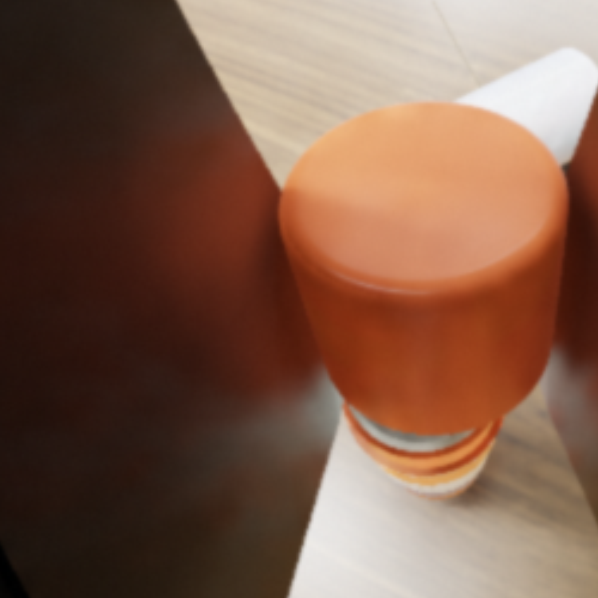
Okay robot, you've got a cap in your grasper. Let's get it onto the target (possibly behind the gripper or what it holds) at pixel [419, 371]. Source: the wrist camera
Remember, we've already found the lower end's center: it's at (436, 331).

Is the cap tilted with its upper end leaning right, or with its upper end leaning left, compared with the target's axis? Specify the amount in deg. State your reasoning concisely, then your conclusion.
Lower end at (436, 331)
20 mm back along its center line: (424, 212)
If it were straight, that would be at (431, 266)
The difference has a component of 9.0 px left
At about 10.77 px/mm, that's 9.0 / 10.77 = 0.8 mm
Its upper end leans asin(0.8 / 20) = 2° that way, so its lower end points right
=> 2° left

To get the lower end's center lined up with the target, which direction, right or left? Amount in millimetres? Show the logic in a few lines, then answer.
Lower end at (436, 331), target at (419, 371)
Gap along the axis ≈ 17.8 mm
Pushed straight on, it lands at (439, 368)
Its miss has a component of 19.6 px right
Scale that way ≈ 7.01 px/mm
Offset = 19.6 / 7.01 = 2.8 mm
=> 2.8 mm left

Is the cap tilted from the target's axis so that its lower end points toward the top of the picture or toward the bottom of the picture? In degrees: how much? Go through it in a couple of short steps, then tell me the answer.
Lower end at (436, 331)
20 mm back along its center line: (424, 212)
If it were straight, that would be at (431, 266)
The difference has a component of 57.6 px toward the top of the picture
At about 9.75 px/mm, that's 57.6 / 9.75 = 5.9 mm
Its upper end leans asin(5.9 / 20) = 17° that way, so its lower end points toward the bottom of the picture
=> 17° down

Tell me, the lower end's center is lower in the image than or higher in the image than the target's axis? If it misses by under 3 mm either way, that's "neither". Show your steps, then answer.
Lower end at (436, 331), target at (419, 371)
Gap along the axis ≈ 17.8 mm
Pushed straight on, it lands at (439, 368)
Its miss has a component of 3.1 px toward the top of the picture
Scale that way ≈ 6.73 px/mm
Offset = 3.1 / 6.73 = 0.5 mm
=> neither

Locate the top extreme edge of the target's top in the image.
(421, 297)

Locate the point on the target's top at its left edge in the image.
(340, 369)

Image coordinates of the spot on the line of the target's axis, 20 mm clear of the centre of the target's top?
(411, 329)

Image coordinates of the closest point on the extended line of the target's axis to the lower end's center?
(412, 335)
